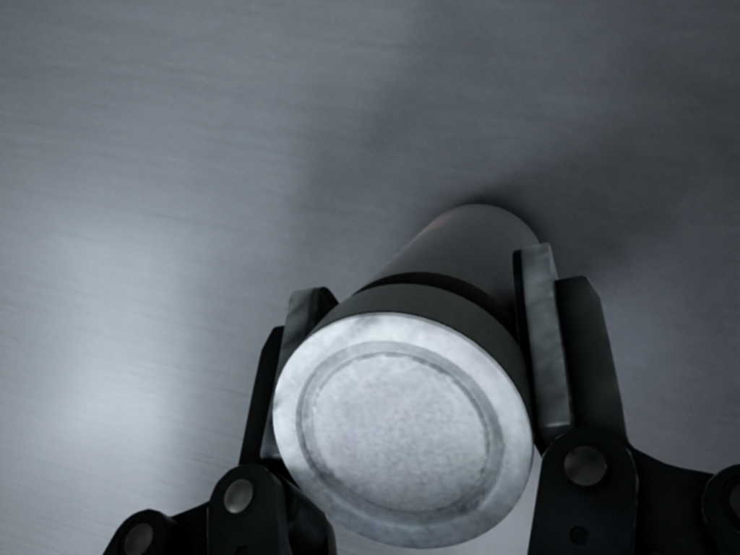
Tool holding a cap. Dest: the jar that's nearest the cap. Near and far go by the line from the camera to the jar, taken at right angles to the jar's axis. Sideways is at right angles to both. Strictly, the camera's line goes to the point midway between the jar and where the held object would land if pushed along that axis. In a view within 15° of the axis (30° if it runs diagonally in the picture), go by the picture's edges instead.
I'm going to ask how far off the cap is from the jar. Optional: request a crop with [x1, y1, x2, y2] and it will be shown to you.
[240, 145, 650, 555]
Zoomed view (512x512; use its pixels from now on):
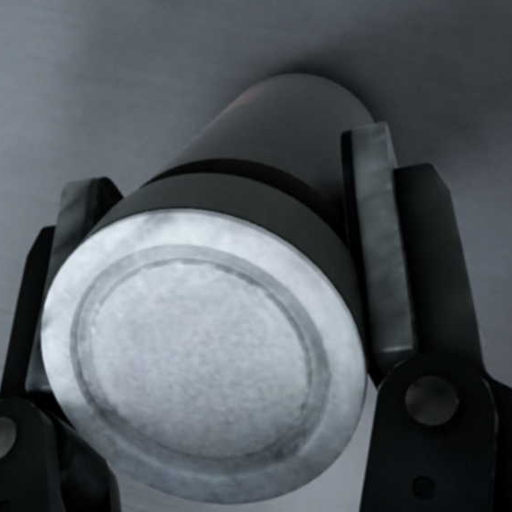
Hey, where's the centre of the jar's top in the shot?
(230, 293)
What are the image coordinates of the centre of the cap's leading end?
(216, 314)
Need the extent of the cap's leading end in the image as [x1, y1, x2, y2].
[78, 173, 370, 440]
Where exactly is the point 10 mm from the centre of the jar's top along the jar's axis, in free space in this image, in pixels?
(216, 323)
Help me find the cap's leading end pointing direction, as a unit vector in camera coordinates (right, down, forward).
[0.27, -0.32, 0.91]
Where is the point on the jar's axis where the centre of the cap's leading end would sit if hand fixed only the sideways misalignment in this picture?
(218, 317)
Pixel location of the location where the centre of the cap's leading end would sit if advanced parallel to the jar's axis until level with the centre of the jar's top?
(228, 291)
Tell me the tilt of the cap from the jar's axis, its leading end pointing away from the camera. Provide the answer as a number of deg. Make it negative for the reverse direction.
-4
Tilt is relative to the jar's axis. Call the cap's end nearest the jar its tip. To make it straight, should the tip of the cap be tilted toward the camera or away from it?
The tip should be tilted 4° away from the camera.
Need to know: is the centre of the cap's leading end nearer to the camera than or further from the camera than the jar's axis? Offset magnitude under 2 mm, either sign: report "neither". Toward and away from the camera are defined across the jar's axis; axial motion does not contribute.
neither
